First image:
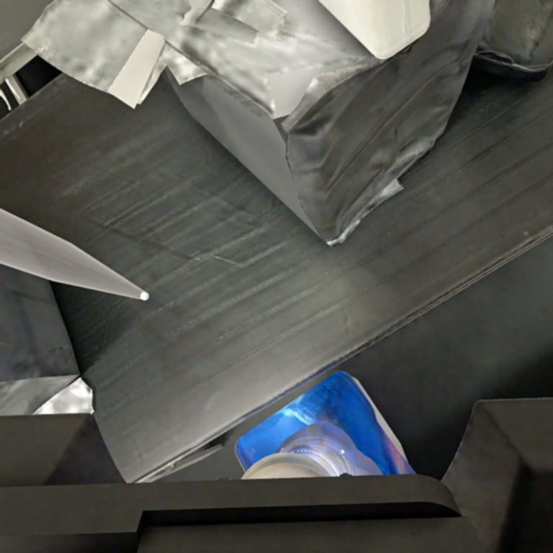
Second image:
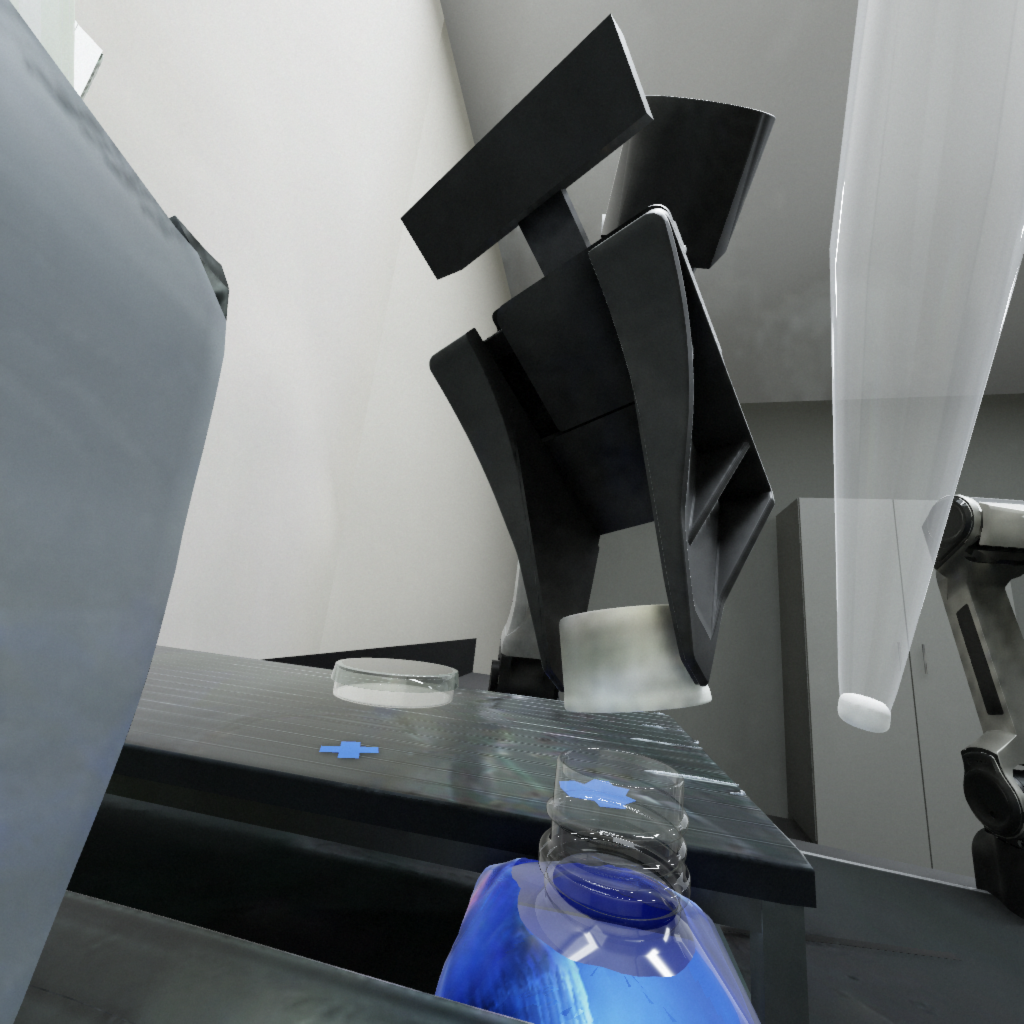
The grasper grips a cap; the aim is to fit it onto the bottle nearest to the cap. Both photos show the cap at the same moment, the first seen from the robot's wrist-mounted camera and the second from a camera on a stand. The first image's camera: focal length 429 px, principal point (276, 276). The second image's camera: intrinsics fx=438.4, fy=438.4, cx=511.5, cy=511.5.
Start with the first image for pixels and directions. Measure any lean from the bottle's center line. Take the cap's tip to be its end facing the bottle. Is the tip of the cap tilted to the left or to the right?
The tip is tilted to the left.
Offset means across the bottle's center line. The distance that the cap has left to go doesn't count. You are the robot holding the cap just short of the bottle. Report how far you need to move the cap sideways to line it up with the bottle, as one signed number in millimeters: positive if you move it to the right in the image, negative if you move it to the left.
+3.0 mm
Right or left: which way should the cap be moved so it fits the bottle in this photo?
right
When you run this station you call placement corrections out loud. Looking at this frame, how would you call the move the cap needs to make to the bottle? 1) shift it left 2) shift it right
2
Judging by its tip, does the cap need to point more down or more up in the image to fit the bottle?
up
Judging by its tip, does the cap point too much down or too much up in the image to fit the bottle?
down
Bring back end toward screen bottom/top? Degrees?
Toward screen bottom, 2°
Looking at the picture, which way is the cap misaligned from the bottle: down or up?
Down
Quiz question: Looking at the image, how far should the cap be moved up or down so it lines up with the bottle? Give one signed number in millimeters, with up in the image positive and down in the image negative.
+3.0 mm
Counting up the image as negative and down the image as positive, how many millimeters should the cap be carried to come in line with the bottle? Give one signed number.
-3.0 mm
